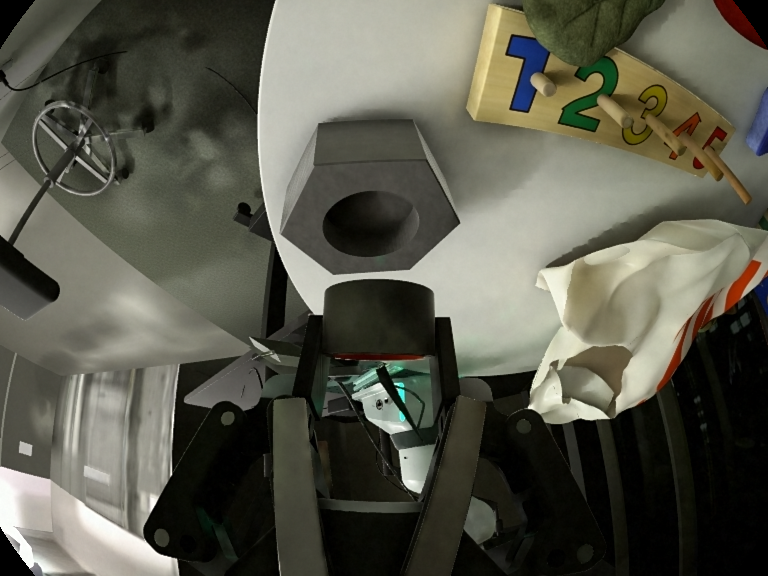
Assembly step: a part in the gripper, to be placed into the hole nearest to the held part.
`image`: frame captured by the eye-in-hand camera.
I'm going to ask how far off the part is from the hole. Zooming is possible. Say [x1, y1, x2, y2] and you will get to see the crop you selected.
[230, 170, 480, 420]
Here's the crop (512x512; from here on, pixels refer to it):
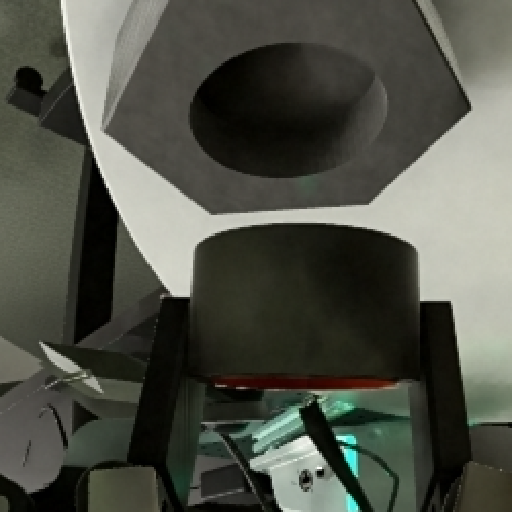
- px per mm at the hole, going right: 4.3
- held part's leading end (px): (305, 256)
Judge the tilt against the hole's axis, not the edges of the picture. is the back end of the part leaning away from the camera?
yes
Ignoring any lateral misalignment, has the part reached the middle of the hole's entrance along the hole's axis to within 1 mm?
no
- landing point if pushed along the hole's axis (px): (292, 124)
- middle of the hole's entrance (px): (288, 117)
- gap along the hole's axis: 36 mm
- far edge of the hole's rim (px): (295, 177)
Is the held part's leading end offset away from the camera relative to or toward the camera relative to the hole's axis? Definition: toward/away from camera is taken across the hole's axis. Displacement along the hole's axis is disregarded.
away
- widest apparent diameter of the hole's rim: 199 px
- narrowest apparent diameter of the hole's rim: 134 px
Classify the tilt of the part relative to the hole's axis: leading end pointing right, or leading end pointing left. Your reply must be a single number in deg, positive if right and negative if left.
+6.6
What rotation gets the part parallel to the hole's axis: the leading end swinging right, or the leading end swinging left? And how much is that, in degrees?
6.6° left
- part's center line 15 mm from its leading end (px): (304, 328)
